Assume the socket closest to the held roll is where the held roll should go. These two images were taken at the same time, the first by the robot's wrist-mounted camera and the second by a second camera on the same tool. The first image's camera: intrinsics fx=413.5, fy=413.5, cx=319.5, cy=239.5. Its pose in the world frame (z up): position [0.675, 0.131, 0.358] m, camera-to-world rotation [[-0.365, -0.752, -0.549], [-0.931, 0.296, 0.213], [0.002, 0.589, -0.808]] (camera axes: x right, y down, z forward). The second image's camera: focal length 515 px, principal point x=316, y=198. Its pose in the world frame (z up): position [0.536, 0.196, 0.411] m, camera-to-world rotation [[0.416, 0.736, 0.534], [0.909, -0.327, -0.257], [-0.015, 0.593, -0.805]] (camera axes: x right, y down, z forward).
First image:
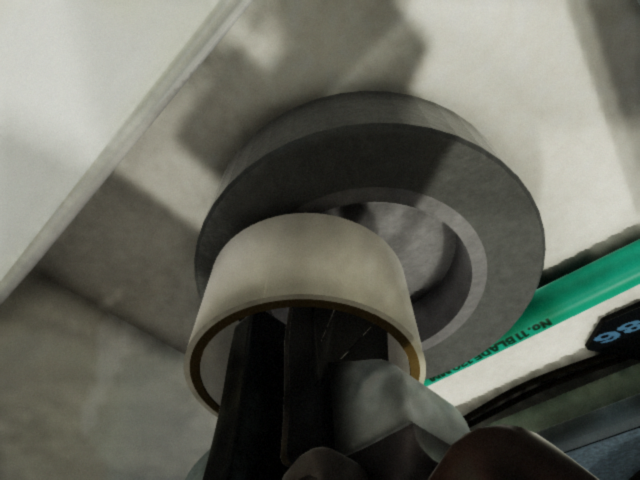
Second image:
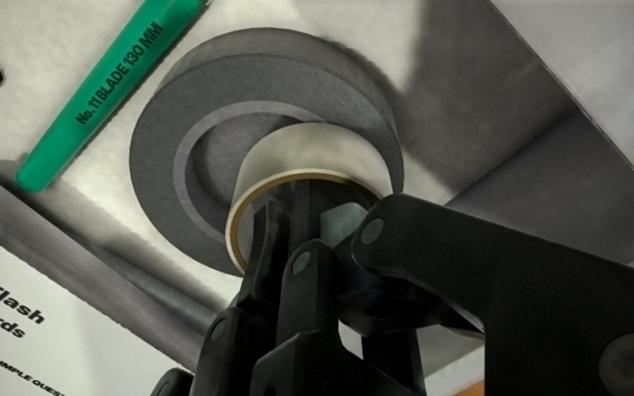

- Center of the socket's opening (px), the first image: x=367, y=290
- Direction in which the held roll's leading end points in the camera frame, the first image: [0.00, -0.60, 0.80]
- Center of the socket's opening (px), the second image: x=267, y=186
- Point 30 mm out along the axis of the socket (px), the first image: x=383, y=405
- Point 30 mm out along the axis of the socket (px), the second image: x=256, y=254
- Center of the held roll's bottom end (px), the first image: x=308, y=293
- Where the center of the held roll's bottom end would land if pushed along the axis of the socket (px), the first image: x=308, y=287
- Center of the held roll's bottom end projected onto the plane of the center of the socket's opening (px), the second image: x=314, y=186
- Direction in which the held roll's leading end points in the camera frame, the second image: [0.01, -0.58, 0.81]
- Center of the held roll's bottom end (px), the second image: x=314, y=190
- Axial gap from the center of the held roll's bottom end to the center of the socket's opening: 2.1 mm
